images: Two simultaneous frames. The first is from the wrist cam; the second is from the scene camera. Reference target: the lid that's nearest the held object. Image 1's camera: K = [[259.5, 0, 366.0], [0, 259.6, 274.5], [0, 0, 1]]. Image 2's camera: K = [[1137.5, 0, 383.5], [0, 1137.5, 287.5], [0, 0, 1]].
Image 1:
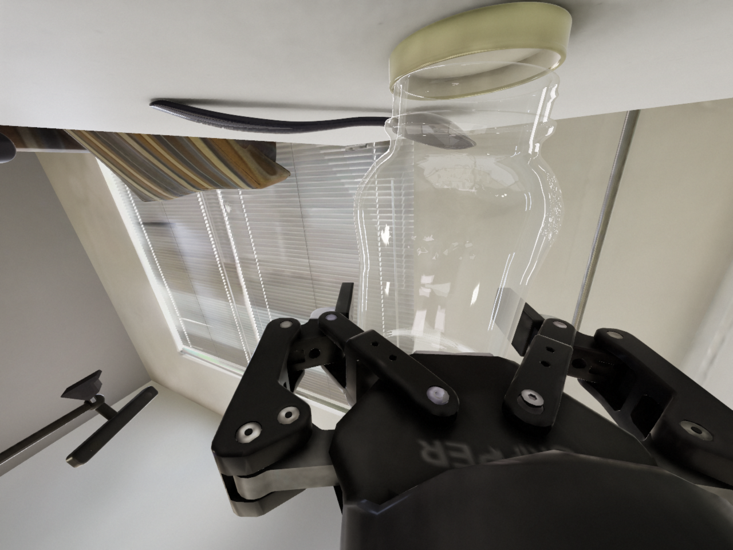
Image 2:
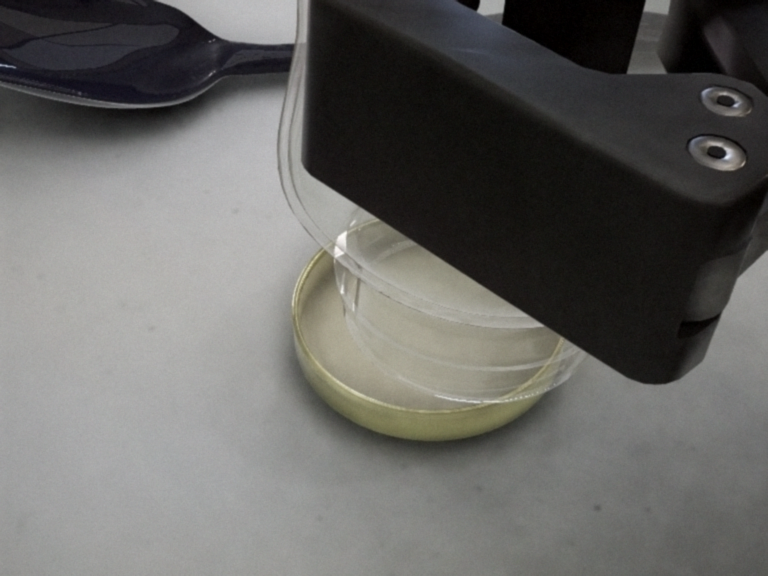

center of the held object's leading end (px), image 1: (470, 85)
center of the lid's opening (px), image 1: (468, 80)
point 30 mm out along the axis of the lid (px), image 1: (463, 159)
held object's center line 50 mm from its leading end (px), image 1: (448, 215)
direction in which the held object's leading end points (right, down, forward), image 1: [0.04, -0.91, -0.41]
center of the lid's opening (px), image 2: (429, 304)
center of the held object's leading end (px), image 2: (469, 313)
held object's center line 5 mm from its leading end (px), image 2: (471, 297)
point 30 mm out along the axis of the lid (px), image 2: (433, 211)
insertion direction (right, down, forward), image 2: [0.00, 0.69, 0.73]
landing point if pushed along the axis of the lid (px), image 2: (468, 324)
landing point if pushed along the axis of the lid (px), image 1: (471, 72)

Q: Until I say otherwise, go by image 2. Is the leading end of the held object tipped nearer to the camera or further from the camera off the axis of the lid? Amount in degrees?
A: nearer, 6°

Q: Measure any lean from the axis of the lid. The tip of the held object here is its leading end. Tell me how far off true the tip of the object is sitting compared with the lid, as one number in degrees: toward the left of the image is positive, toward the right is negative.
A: 4°

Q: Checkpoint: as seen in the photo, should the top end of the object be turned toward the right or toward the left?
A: left

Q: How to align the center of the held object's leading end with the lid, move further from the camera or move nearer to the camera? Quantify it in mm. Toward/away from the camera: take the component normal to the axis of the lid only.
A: further, 5.9 mm

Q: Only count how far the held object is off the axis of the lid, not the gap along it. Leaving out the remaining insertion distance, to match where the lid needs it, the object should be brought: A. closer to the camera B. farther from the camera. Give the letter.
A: B
